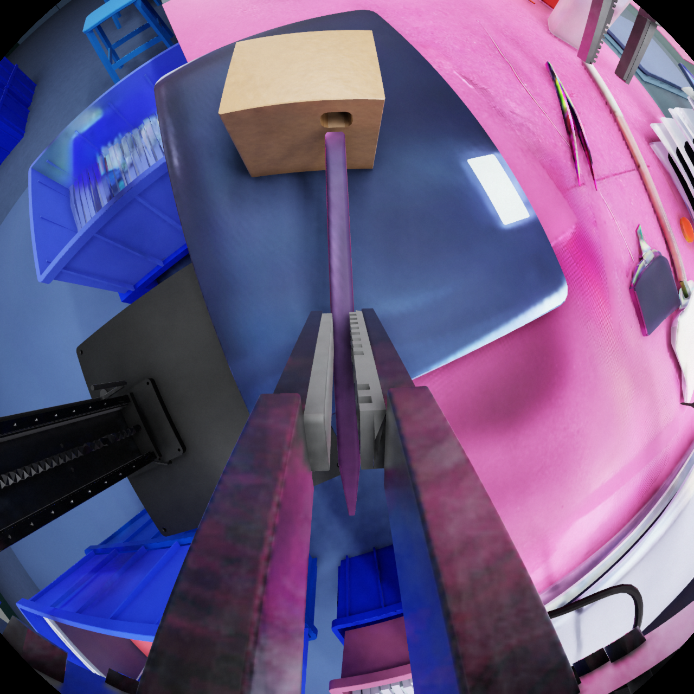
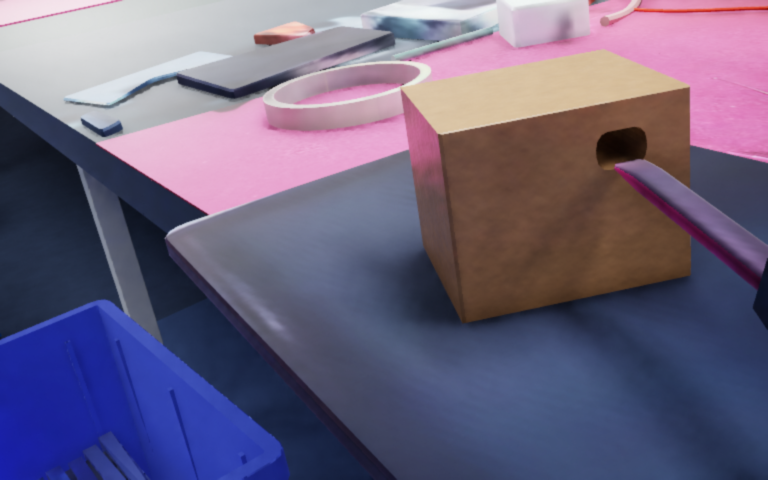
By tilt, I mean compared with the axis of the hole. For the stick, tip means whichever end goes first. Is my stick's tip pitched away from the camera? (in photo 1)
No.

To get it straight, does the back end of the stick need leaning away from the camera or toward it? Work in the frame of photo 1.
Toward the camera

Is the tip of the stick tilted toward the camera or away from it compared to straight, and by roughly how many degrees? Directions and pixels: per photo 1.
Toward the camera, 1.8°

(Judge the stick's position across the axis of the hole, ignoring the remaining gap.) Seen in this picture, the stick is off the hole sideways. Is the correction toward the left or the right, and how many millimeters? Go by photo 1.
Toward the right, 1 mm

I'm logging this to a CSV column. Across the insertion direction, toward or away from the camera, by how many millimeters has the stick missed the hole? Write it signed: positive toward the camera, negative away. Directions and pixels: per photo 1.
-2

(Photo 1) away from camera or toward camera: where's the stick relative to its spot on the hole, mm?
away from camera, 2 mm
